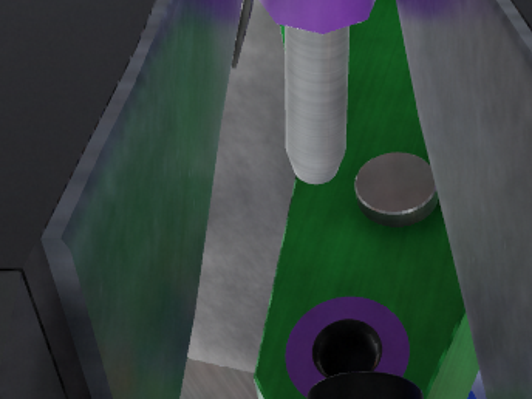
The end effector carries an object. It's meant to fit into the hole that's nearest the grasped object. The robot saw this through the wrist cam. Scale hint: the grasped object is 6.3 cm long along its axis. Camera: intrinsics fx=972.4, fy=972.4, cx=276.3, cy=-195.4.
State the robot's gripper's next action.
Tilt the object's tail end 9° left and 6° away from the camera, pivoting on its leading end. Move the object 1 mm left and 3 mm towards the camera. Then guide it straight in.
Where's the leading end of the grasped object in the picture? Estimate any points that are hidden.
(315, 168)
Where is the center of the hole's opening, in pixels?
(347, 350)
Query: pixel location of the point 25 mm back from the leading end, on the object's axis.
(317, 21)
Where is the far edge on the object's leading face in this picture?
(312, 149)
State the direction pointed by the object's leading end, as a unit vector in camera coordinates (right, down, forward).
[0.01, 0.89, 0.45]
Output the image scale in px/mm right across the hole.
6.9
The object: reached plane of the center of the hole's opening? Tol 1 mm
no
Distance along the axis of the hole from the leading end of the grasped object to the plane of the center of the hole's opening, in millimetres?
31 mm
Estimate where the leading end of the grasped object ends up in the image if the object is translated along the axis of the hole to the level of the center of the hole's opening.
(347, 333)
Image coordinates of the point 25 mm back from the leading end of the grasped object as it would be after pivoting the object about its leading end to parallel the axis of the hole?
(285, 13)
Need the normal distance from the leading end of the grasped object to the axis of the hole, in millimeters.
3 mm
